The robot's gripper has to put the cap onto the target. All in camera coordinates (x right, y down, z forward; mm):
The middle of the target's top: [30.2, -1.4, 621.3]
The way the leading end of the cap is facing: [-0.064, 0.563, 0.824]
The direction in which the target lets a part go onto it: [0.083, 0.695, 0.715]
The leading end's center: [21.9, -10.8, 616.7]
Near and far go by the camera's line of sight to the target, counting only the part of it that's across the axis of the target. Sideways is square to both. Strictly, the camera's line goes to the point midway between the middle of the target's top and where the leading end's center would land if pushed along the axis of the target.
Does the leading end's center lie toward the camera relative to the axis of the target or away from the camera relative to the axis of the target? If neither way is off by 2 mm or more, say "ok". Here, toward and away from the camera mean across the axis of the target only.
Away

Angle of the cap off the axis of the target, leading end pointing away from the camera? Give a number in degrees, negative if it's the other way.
10

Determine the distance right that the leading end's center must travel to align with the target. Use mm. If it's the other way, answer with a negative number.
7.4

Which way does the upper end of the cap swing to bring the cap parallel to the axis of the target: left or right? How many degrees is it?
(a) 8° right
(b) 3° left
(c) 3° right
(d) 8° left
d
